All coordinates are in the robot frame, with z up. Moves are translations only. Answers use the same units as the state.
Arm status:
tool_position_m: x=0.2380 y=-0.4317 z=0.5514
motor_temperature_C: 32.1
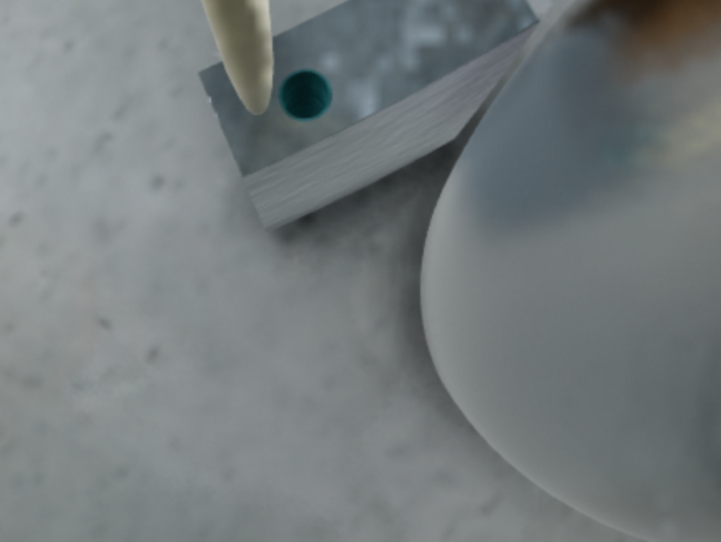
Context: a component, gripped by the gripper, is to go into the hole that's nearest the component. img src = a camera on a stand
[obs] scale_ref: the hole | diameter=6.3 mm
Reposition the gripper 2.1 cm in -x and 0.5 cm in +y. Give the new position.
x=0.2170 y=-0.4267 z=0.5514
